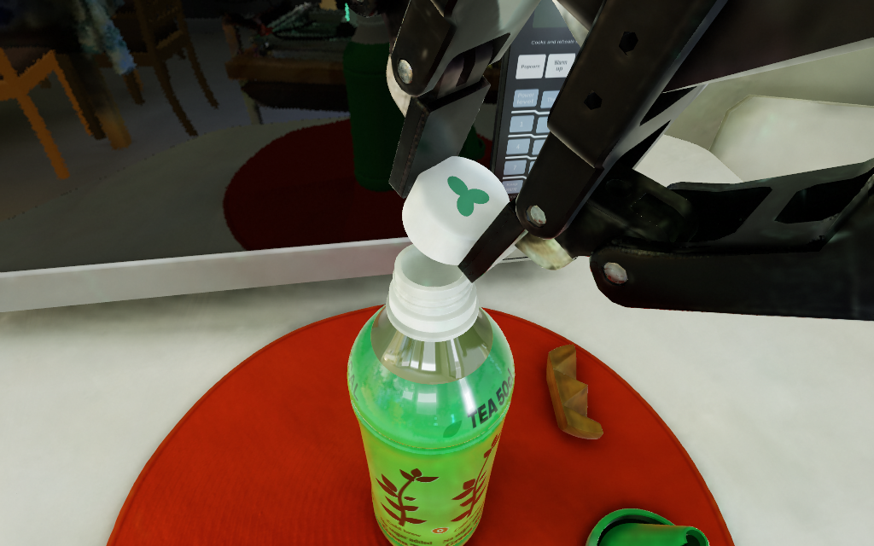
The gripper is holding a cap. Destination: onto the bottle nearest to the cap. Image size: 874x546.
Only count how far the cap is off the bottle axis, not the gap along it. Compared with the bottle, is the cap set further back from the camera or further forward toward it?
Further back
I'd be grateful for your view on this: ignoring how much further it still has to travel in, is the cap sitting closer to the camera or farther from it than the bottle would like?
farther
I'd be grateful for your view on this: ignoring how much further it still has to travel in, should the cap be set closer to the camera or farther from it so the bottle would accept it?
closer
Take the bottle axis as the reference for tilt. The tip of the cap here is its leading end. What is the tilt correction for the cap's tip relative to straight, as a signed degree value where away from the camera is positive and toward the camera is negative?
-19°
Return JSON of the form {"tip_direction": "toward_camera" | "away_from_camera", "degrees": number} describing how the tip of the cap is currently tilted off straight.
{"tip_direction": "away_from_camera", "degrees": 19}
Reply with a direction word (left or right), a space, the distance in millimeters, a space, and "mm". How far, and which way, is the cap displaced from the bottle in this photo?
right 3.9 mm
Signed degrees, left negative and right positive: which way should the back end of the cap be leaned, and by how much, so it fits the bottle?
-19°
